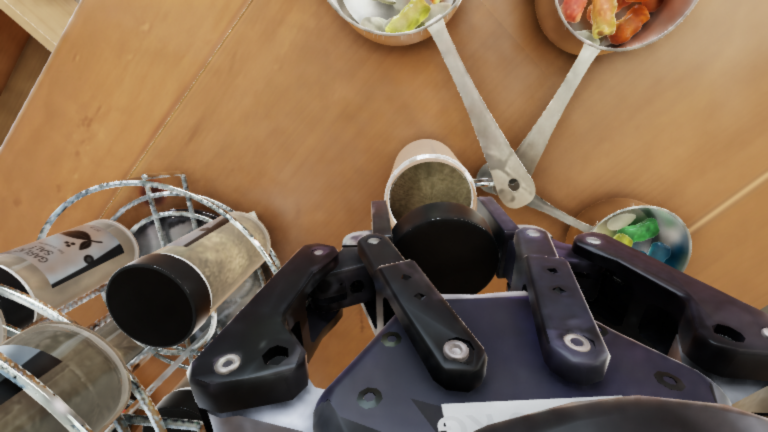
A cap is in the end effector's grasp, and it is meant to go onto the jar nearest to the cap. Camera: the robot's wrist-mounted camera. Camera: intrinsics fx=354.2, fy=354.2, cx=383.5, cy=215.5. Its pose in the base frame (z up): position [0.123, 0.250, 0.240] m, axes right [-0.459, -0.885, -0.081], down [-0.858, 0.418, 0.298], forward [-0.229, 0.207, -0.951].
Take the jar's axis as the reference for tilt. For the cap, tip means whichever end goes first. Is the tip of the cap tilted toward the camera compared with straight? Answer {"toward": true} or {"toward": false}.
{"toward": true}
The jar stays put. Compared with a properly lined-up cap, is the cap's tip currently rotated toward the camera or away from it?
The tip is rotated 15° toward the camera.
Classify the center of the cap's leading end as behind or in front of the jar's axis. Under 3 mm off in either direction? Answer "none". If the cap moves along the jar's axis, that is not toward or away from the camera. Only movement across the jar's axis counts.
Behind
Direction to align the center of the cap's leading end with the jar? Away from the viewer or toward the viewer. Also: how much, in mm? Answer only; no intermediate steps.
Toward, 15.7 mm
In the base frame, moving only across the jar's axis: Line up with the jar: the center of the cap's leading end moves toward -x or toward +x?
+x
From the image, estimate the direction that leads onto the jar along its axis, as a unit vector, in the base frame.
[0.00, 0.00, -1.00]
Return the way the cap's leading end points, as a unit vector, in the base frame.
[0.25, -0.04, -0.97]
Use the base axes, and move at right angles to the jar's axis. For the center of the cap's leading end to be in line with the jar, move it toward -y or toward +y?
-y
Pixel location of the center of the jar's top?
x=430, y=200
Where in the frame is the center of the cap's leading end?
x=439, y=246
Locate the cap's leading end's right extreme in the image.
x=492, y=237
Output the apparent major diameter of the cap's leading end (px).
105 px
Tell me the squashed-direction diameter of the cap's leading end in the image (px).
83 px
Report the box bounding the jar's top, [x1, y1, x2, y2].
[390, 161, 470, 238]
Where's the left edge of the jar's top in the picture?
x=390, y=207
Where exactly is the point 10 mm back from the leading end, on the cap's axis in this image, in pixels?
x=442, y=261
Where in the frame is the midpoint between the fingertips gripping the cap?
x=430, y=215
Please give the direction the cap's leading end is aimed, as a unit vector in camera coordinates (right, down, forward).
[0.00, -0.52, 0.85]
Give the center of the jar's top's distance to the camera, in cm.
16.6 cm
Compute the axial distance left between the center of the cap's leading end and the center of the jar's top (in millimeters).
18.4 mm
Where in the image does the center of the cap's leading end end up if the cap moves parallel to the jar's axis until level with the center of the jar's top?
x=436, y=232
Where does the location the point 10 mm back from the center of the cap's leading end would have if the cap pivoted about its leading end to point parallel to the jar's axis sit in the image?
x=441, y=256
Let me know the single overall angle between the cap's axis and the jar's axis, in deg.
15 degrees
